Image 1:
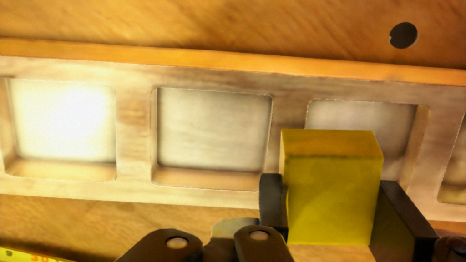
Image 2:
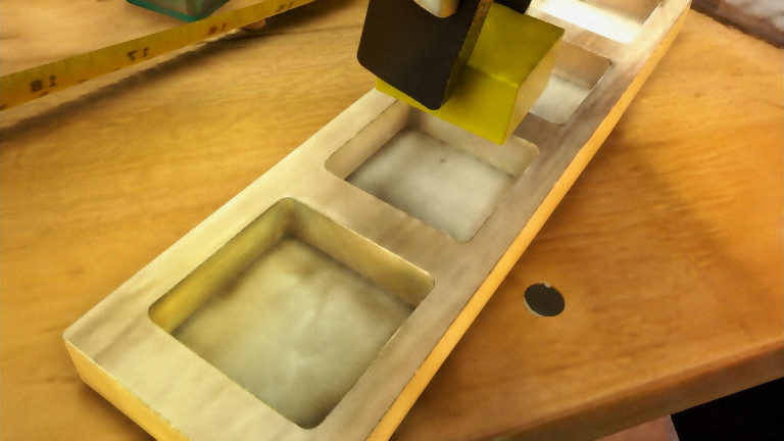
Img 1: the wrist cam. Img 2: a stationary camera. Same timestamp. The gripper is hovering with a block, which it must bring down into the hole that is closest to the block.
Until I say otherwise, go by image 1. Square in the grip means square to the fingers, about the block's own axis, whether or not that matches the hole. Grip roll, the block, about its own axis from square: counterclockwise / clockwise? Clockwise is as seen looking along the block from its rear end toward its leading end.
Counterclockwise
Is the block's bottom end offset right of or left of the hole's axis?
Left
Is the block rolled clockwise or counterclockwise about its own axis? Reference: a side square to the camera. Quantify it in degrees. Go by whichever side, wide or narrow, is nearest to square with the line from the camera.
Clockwise, 17°
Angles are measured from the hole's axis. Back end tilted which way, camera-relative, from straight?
Toward the camera.
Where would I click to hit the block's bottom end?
(322, 173)
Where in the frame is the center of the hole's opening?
(359, 152)
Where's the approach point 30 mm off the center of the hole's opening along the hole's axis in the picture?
(380, 206)
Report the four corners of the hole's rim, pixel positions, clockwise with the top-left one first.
(309, 97), (431, 104), (404, 201), (294, 194)
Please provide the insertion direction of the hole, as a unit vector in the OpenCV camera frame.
[0.01, -0.49, 0.87]
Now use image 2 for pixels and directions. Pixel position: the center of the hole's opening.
(435, 157)
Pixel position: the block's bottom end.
(463, 88)
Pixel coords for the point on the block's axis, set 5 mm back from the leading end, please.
(467, 70)
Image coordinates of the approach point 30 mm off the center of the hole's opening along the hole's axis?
(456, 44)
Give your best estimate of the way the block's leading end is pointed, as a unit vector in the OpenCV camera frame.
[-0.12, 0.67, 0.73]
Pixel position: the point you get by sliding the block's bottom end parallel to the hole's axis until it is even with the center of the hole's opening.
(455, 125)
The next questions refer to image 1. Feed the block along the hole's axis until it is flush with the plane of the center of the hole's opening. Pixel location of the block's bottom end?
(318, 155)
